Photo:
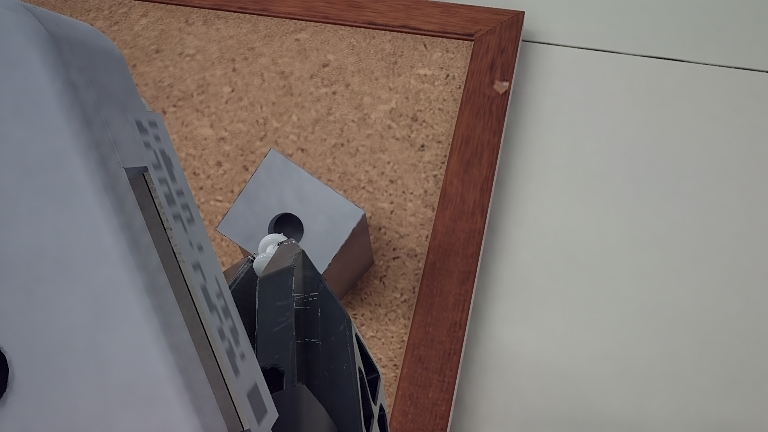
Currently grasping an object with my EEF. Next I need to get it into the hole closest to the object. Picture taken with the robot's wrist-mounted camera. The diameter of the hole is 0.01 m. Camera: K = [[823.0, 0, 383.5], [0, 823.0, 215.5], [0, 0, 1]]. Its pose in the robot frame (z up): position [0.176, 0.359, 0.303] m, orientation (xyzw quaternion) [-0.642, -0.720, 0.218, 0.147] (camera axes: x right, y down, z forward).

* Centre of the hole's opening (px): (285, 230)
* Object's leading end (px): (282, 233)
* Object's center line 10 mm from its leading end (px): (276, 247)
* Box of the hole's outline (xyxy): [267, 212, 303, 248]
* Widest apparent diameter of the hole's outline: 36 px
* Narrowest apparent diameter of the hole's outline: 36 px
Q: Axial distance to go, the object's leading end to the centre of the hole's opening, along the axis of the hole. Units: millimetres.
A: Unclear when looking along the axis: roughly 19 to 43 mm. A side view would help.
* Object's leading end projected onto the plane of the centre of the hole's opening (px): (291, 230)
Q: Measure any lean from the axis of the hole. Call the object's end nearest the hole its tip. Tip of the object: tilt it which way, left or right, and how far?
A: 2° to the left
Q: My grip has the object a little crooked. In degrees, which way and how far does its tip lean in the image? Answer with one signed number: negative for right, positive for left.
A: -2°
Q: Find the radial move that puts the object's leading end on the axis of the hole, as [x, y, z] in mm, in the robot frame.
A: [0.2, -1.6, 0.2]
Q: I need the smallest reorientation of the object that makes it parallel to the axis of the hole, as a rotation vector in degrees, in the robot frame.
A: [1, -18, 3]
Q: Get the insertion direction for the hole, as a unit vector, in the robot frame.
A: [-0.49, -0.16, -0.86]
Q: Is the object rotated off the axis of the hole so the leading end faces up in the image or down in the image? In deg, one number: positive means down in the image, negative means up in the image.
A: -18
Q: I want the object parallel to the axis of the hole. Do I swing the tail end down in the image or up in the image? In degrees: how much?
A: Up, 18 degrees
